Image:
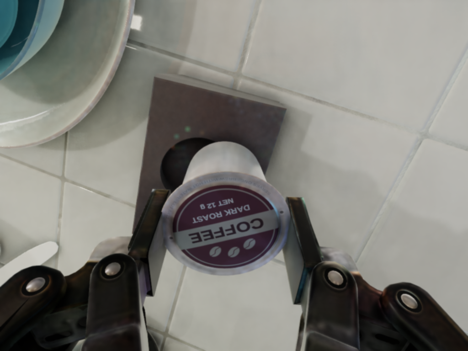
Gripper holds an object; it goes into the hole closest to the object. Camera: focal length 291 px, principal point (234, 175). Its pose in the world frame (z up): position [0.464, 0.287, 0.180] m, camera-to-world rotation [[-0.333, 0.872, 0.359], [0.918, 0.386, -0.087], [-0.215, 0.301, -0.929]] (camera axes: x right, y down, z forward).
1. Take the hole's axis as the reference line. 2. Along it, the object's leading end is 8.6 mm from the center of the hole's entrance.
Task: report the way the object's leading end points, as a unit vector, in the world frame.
[-0.09, -0.30, -0.95]
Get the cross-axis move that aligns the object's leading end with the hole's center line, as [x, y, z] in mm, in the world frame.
[6.9, -11.2, 4.6]
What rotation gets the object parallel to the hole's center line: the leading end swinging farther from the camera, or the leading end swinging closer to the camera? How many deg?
2.6° farther
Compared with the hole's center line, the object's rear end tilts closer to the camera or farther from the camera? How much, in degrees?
2.6° farther
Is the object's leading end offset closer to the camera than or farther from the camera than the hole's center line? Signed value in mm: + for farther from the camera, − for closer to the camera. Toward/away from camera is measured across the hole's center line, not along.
-0.6
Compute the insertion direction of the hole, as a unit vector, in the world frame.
[0.00, -0.38, -0.93]
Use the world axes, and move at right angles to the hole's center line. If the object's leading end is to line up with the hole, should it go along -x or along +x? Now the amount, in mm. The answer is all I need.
6.9 mm +x
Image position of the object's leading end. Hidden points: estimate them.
(224, 173)
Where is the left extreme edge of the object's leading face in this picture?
(189, 178)
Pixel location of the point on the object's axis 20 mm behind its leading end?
(224, 194)
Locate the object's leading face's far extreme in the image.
(229, 202)
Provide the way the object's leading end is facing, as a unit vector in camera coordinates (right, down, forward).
[-0.04, -0.48, 0.87]
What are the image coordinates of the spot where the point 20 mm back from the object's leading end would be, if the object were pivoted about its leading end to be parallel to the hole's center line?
(229, 191)
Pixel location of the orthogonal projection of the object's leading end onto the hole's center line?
(198, 179)
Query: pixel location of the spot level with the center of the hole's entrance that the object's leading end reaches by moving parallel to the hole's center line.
(222, 166)
